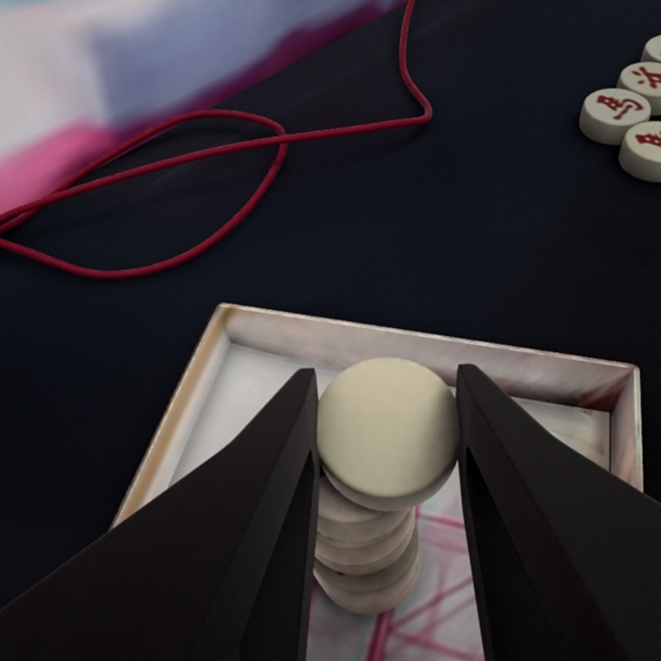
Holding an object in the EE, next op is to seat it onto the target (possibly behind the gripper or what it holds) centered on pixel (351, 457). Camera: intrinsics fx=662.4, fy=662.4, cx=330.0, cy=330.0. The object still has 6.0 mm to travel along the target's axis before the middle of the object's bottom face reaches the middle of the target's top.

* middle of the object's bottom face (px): (387, 442)
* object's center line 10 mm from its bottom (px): (387, 423)
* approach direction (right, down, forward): [0.08, 0.62, 0.78]
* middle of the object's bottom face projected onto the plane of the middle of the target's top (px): (388, 457)

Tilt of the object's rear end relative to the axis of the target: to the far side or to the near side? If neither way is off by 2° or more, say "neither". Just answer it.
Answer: near side

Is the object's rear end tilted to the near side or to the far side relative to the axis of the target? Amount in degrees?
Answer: near side, 10°

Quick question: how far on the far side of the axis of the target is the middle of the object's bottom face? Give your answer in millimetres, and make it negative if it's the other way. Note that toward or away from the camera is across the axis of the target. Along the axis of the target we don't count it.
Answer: -0.4

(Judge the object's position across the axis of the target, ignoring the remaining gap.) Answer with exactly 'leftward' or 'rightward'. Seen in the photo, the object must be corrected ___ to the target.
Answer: leftward

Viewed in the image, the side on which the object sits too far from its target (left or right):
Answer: Right

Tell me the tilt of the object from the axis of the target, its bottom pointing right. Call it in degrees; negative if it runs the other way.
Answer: 1
